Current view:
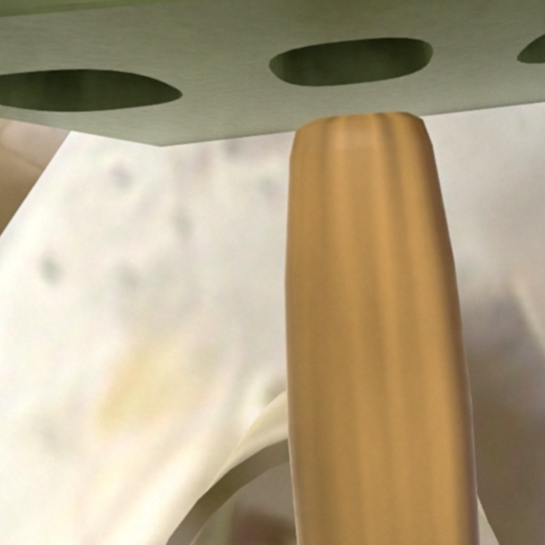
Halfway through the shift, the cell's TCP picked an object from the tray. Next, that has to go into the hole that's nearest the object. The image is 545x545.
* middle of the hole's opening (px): (354, 65)
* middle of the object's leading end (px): (360, 118)
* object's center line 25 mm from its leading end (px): (371, 263)
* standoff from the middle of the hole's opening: 11.4 mm
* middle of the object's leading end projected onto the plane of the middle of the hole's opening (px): (354, 60)
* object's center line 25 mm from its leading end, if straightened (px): (375, 265)

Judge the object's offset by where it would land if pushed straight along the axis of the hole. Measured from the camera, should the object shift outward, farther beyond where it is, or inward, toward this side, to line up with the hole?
Outward

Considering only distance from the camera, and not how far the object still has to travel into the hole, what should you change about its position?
Move it farther from the camera

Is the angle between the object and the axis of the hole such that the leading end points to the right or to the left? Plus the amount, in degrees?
right, 2°

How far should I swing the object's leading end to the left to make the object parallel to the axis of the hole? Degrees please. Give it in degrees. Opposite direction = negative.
2

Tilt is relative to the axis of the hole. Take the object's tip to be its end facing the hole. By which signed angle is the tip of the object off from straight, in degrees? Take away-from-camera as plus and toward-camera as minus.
-4°

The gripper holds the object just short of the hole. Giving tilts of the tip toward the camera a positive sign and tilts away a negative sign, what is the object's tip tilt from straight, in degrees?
+4°
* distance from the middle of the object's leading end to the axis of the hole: 3.3 mm
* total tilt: 4°
